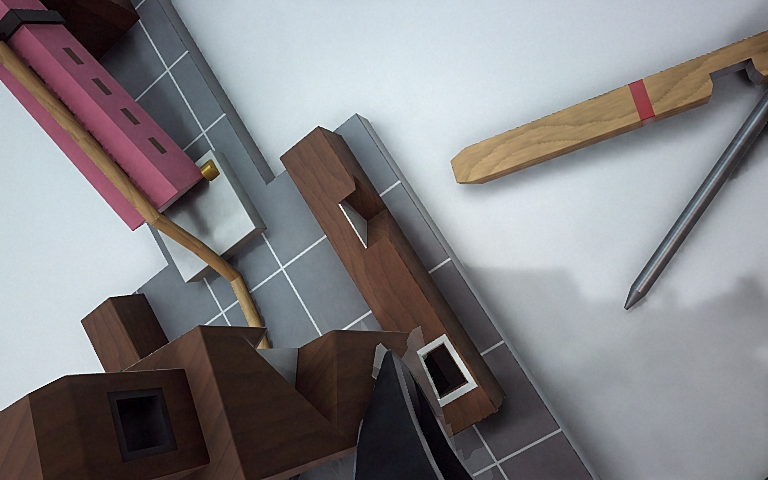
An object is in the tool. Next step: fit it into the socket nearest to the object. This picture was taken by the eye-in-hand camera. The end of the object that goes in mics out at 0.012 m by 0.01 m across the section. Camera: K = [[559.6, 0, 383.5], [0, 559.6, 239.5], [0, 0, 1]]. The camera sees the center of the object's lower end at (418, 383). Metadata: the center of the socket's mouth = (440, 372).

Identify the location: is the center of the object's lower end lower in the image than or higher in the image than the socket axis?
higher
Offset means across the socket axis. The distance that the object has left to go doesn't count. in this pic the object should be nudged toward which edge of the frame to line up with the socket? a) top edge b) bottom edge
b
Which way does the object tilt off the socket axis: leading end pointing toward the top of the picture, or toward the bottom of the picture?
down
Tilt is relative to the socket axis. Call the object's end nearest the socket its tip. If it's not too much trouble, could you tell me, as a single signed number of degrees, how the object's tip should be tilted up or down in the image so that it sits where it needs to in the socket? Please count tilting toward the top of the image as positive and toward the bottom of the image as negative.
+9.3°
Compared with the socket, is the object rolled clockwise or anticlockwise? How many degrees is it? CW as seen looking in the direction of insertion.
4.5° clockwise
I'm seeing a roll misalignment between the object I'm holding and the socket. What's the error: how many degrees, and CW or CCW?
4.5° CW
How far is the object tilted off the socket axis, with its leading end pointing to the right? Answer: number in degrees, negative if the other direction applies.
5.2
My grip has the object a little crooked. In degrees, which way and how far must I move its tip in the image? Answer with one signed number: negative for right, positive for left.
5.2°
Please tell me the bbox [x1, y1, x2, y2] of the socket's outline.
[413, 343, 467, 400]
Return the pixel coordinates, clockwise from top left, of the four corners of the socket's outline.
(413, 362), (443, 343), (467, 382), (436, 400)
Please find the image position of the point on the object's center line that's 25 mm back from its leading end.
(376, 391)
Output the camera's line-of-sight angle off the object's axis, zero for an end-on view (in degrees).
22.0
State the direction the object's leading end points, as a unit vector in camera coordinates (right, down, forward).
[0.42, 0.16, 0.89]
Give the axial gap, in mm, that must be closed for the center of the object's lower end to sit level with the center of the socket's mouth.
27.7 mm
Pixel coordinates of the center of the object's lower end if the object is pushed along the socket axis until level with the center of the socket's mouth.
(444, 361)
